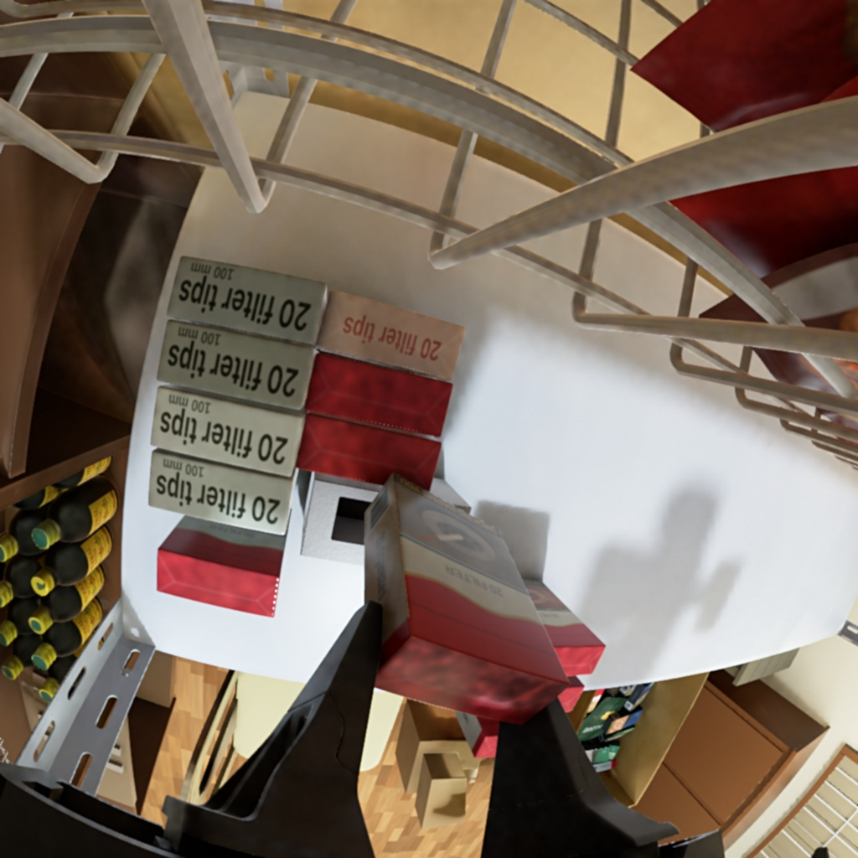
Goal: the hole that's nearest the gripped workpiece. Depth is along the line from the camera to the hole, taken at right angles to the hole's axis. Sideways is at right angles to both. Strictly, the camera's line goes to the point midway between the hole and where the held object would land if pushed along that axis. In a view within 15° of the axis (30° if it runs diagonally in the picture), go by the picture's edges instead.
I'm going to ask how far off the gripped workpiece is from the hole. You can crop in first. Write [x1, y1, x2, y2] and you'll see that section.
[150, 290, 610, 750]
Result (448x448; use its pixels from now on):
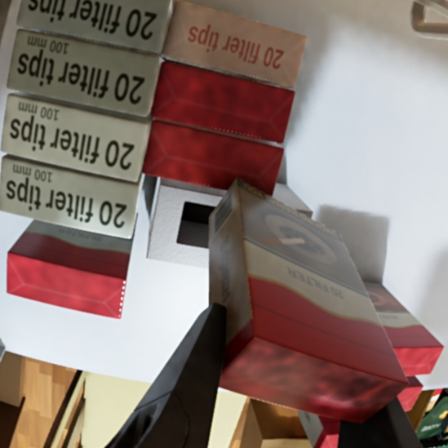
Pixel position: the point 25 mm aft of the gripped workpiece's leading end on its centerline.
(284, 259)
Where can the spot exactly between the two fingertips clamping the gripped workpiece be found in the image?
(291, 339)
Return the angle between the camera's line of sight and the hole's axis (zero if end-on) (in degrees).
24
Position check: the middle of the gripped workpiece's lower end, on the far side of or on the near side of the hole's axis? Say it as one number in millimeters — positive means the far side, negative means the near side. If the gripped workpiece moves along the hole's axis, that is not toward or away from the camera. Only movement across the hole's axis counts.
-7.8
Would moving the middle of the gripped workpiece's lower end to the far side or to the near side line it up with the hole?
far side
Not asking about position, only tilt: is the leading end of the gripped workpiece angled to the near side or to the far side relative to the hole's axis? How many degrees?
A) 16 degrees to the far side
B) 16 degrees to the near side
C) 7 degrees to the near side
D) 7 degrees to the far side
C
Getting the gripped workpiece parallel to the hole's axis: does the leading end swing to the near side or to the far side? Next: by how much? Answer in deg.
7 degrees to the far side
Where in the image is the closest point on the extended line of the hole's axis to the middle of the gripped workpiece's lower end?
(245, 259)
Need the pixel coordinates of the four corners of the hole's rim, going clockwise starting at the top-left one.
(184, 200), (291, 219), (280, 259), (175, 243)
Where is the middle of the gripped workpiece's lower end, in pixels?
(276, 226)
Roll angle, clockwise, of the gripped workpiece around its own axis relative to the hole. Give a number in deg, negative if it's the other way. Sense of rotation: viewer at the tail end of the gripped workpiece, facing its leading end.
18
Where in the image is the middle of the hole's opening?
(234, 231)
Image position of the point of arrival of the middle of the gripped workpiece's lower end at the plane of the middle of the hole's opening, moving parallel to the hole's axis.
(260, 202)
